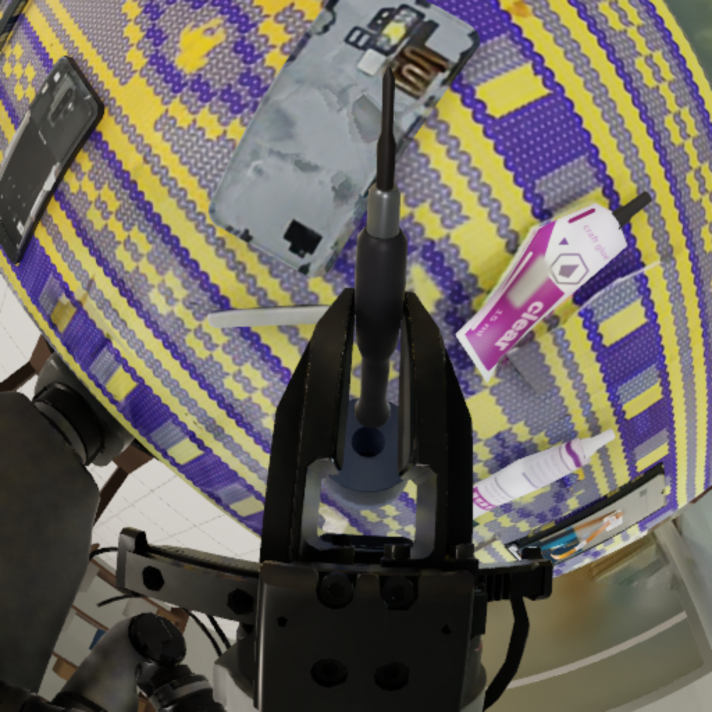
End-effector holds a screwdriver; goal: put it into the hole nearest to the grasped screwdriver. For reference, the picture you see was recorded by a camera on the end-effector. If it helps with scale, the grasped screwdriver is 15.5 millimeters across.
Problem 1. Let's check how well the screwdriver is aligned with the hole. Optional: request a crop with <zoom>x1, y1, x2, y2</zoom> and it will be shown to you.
<zoom>260, 300, 440, 480</zoom>
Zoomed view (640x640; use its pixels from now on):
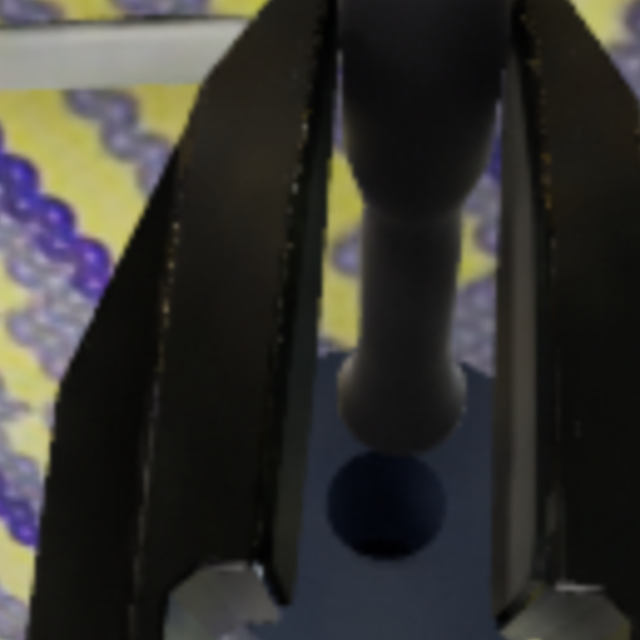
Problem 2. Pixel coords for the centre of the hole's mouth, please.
(386, 503)
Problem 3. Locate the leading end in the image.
(400, 401)
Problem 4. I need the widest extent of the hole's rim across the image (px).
122 px
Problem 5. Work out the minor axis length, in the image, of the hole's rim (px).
110 px
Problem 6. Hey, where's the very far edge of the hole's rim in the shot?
(391, 449)
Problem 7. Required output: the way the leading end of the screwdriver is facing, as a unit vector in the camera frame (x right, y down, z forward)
[0.01, 0.61, 0.79]
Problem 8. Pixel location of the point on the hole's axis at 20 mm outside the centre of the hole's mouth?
(391, 437)
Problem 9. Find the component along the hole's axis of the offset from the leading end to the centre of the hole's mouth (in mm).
21.2 mm
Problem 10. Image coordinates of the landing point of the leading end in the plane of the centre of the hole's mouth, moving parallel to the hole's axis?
(393, 474)
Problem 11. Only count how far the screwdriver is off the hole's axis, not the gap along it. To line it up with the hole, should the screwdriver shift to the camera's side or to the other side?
the camera's side
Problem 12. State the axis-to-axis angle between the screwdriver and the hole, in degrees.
1°
